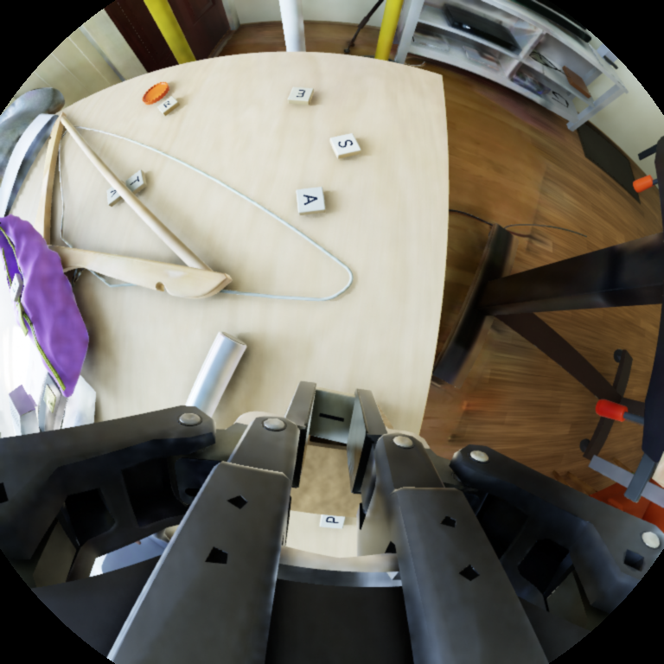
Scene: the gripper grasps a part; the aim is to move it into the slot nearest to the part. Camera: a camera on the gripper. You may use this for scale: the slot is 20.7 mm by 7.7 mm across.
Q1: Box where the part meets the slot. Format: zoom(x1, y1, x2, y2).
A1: zoom(240, 360, 370, 490)
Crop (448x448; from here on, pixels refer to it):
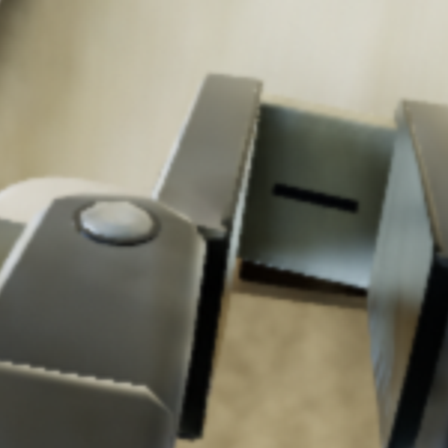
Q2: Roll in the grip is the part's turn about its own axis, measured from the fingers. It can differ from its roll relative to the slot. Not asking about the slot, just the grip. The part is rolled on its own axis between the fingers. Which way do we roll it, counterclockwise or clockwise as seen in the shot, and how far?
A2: Counterclockwise, 13.9°
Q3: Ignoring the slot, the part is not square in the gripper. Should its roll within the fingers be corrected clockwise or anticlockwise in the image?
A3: Anticlockwise
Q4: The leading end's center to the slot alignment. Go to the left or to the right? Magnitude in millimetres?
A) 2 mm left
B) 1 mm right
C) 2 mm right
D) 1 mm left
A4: C
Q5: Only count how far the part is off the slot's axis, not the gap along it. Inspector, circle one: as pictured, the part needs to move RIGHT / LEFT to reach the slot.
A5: Right
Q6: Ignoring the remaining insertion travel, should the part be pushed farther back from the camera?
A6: Yes.
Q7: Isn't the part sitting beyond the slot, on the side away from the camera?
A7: No
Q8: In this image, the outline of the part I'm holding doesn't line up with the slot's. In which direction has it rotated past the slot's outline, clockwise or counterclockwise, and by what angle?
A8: Clockwise, 15.2°.
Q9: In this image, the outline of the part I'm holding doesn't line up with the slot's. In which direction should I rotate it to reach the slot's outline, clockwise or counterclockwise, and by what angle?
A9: Counterclockwise, 15.2°.
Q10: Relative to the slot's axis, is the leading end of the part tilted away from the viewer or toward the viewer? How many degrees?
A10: 0.9° toward
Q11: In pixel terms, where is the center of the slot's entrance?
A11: (326, 279)
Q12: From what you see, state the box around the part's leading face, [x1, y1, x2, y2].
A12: [221, 240, 392, 294]
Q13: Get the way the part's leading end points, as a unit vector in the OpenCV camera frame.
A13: [-0.16, 0.99, 0.00]
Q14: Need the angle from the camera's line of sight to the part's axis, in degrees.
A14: 67.9
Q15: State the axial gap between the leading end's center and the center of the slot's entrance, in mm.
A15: 2
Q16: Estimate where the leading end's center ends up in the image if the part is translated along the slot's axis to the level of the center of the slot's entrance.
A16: (304, 285)
